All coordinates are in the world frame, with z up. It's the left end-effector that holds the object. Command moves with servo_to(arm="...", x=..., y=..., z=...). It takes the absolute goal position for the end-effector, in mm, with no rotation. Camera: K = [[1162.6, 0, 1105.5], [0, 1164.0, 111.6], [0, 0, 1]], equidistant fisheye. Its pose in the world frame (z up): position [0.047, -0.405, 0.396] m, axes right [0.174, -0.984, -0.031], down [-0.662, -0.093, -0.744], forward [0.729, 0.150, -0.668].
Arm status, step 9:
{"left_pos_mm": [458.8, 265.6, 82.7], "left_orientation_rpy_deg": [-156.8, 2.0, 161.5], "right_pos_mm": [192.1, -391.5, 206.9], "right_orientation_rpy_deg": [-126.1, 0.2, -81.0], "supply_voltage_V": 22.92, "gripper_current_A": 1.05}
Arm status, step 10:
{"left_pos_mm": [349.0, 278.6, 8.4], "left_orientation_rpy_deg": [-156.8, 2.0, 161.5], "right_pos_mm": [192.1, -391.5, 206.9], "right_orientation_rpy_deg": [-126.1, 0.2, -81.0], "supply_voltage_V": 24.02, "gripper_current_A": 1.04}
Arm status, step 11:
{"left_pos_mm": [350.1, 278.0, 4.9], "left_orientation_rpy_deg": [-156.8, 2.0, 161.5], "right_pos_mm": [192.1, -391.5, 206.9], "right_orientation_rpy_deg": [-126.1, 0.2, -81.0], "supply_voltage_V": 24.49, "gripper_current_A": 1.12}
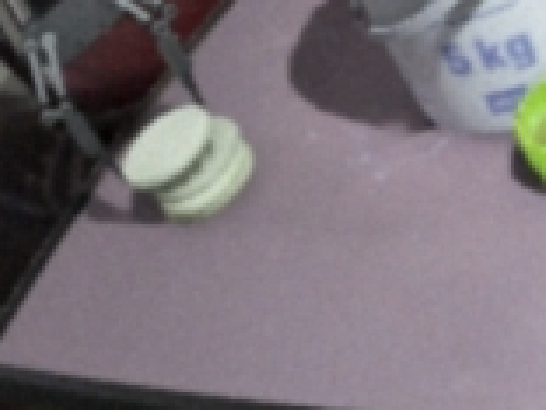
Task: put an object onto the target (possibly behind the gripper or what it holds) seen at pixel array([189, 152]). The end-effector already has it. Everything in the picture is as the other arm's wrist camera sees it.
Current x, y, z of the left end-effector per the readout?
[350.1, 278.0, 4.9]
